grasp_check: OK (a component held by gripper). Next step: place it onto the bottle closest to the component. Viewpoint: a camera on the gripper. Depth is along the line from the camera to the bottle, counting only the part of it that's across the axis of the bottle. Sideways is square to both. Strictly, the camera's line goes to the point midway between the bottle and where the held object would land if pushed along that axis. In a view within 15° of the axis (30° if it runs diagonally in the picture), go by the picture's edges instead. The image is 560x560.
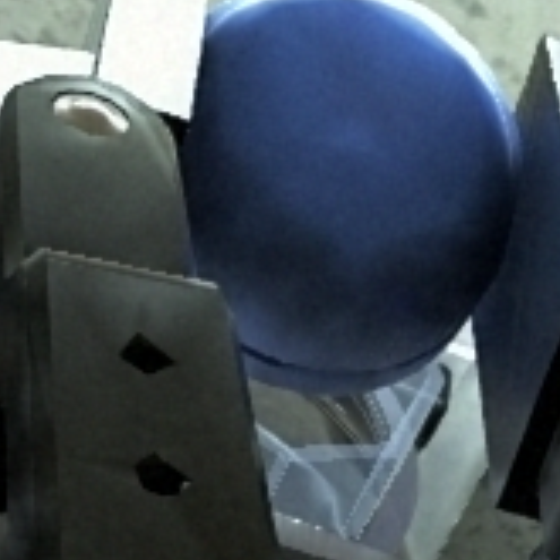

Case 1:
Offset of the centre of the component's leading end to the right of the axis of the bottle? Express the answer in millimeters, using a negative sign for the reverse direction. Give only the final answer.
-3.6

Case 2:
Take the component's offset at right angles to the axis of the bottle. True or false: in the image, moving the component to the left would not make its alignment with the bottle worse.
False

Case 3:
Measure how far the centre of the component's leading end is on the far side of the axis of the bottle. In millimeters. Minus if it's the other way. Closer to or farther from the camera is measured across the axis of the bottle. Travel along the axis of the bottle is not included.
0.1

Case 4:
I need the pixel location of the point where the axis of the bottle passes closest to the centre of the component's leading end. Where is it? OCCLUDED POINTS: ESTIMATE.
[345, 233]

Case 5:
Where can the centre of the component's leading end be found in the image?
[307, 212]

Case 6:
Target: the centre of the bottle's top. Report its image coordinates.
[298, 332]

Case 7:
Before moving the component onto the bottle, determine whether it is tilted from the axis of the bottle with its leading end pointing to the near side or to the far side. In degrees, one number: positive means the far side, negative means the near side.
15.5

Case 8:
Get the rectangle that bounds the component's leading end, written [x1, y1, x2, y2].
[123, 49, 484, 397]

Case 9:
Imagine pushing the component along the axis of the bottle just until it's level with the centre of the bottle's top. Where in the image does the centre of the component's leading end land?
[261, 312]

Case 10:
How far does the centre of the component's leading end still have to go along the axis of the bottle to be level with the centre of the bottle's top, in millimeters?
12.5 mm

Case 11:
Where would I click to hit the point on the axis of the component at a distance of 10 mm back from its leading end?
[338, 151]
